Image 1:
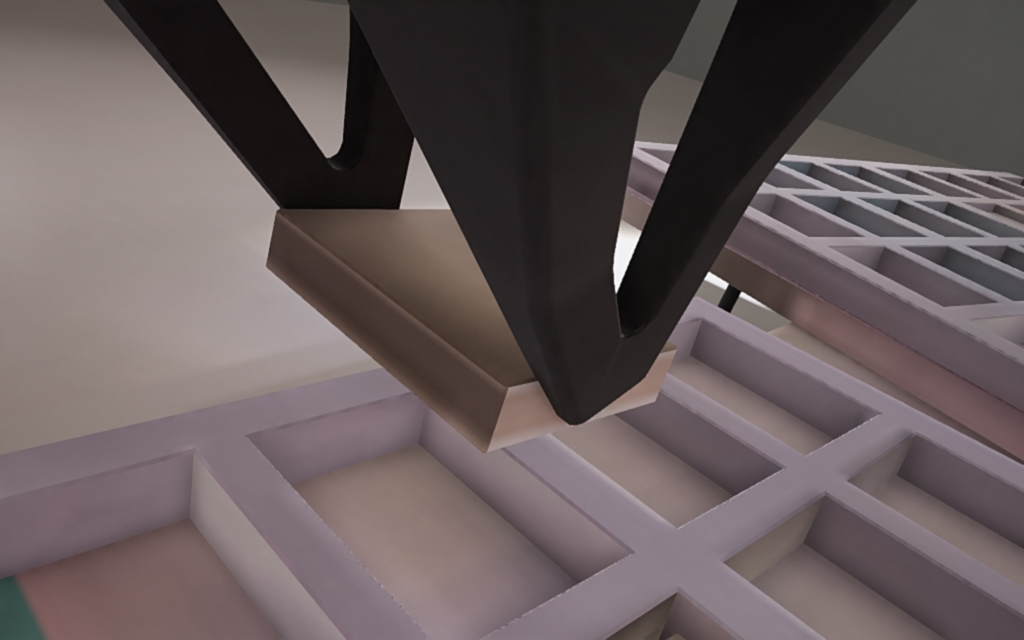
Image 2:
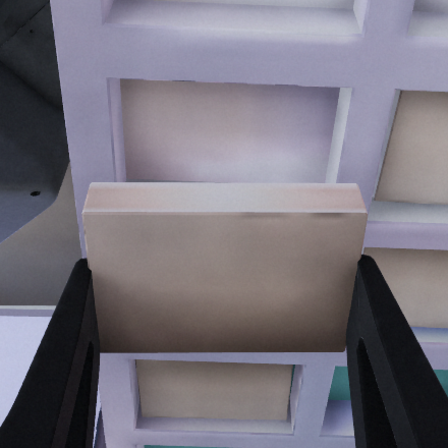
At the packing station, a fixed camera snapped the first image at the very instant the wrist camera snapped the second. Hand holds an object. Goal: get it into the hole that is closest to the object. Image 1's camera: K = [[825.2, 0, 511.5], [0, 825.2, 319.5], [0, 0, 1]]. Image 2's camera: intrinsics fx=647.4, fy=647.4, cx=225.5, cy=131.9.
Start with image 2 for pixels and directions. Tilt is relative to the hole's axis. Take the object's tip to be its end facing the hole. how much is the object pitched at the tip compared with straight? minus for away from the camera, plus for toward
-4°

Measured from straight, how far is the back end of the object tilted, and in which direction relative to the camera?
4°, toward the camera

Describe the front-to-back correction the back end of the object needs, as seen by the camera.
Leaning away from the camera

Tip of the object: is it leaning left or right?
Left.

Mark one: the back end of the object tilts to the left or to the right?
right

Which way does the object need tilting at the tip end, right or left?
Right

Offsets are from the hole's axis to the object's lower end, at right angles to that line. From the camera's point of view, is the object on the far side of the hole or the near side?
The far side

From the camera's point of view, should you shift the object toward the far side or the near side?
The near side

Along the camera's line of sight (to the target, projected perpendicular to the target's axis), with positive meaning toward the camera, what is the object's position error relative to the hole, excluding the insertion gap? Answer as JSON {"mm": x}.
{"mm": -2.4}
